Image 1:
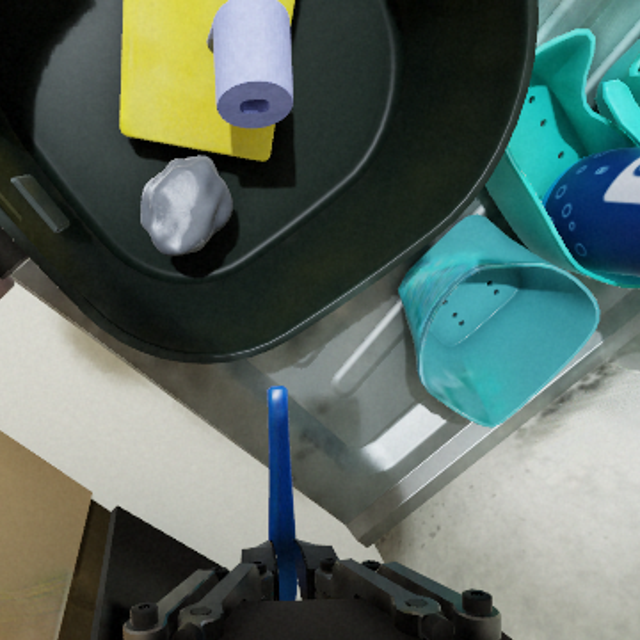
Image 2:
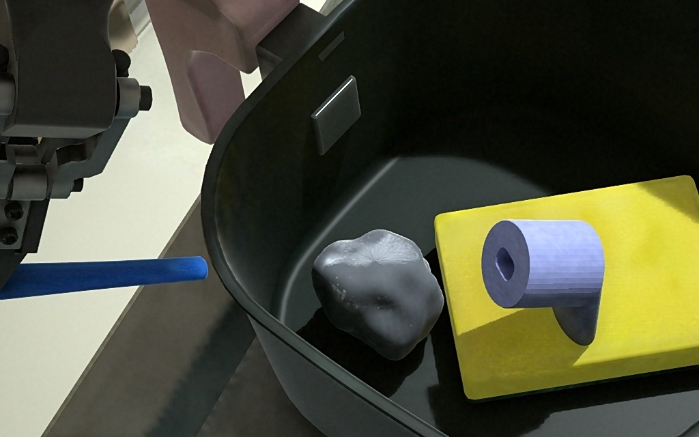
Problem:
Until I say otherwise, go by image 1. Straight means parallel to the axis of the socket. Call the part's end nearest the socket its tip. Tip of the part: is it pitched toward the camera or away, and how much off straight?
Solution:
Toward, 5°

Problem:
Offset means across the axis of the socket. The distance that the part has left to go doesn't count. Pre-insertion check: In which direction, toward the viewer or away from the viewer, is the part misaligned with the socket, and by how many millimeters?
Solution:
Toward the viewer, 3.7 mm

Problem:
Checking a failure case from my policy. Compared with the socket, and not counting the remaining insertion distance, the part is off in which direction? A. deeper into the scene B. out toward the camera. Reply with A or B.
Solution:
B

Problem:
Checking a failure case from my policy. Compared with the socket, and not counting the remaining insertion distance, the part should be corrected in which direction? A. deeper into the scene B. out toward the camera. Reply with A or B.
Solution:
A

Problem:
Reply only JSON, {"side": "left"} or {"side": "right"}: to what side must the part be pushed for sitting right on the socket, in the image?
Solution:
{"side": "left"}
